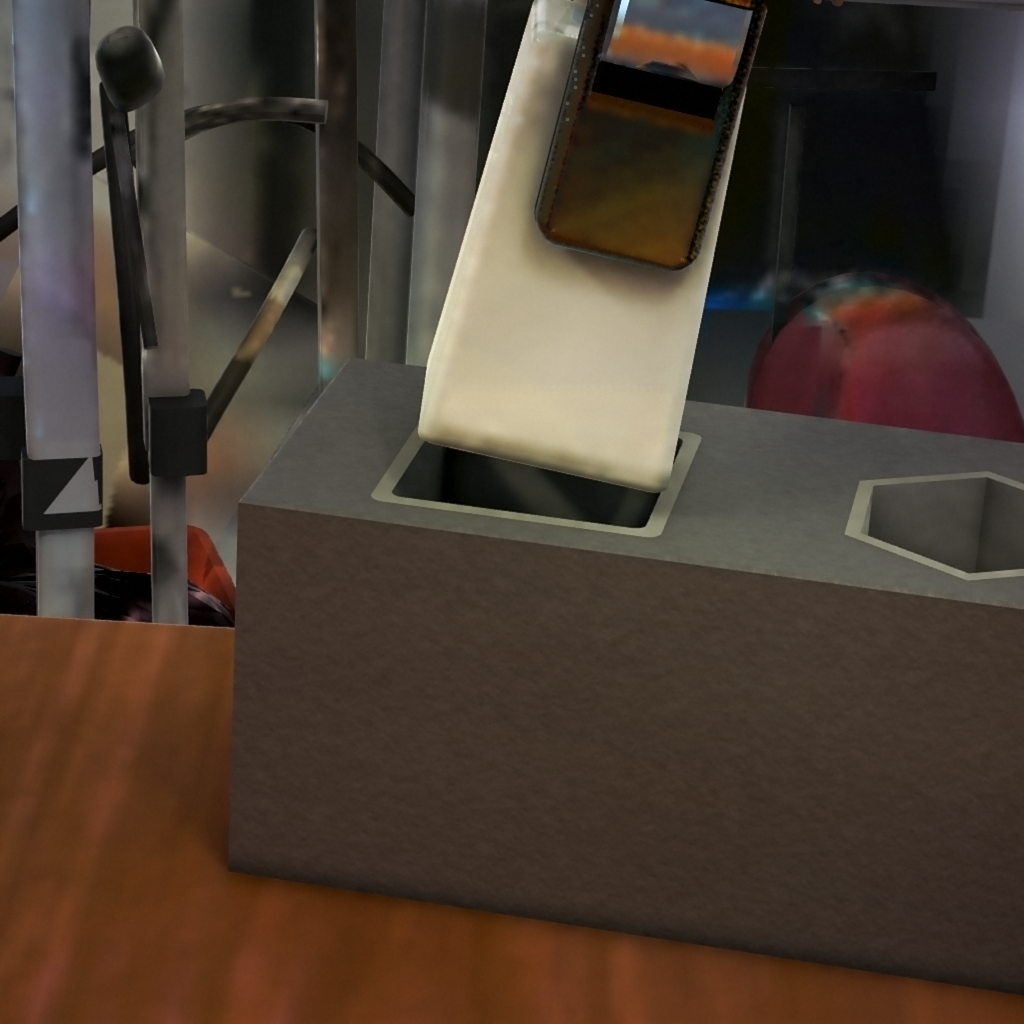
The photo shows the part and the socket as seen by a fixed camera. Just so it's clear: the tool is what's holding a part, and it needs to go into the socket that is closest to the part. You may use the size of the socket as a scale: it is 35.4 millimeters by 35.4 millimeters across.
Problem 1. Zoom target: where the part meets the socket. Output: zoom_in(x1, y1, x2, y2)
zoom_in(310, 140, 780, 610)
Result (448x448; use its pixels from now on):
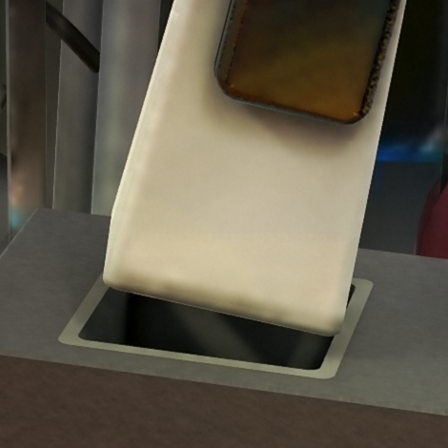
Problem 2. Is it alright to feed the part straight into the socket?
No. Tilt the part's rear end 9 deg left and 3 deg towards the camera, pivoting on its leading end. Twist it 10 deg clockwise, as seen from its rear end. Then push it straight in.
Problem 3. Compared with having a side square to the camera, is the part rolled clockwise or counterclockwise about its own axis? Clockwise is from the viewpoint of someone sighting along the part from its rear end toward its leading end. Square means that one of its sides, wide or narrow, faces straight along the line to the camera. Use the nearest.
counterclockwise
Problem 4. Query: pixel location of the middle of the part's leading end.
[221, 276]
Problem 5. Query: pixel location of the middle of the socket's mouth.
[220, 310]
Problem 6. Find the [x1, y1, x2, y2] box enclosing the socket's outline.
[75, 254, 357, 371]
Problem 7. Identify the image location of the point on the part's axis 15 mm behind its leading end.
[244, 181]
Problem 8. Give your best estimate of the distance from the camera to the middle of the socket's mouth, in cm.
44.6 cm
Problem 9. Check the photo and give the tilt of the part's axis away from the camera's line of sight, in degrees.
72
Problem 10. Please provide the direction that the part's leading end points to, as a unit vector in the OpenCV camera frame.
[-0.22, 0.92, 0.33]
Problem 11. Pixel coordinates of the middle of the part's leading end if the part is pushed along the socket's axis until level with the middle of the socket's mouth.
[219, 309]
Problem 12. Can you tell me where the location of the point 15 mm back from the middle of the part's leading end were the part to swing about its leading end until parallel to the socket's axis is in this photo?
[227, 180]
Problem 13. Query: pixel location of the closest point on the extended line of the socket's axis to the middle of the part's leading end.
[222, 277]
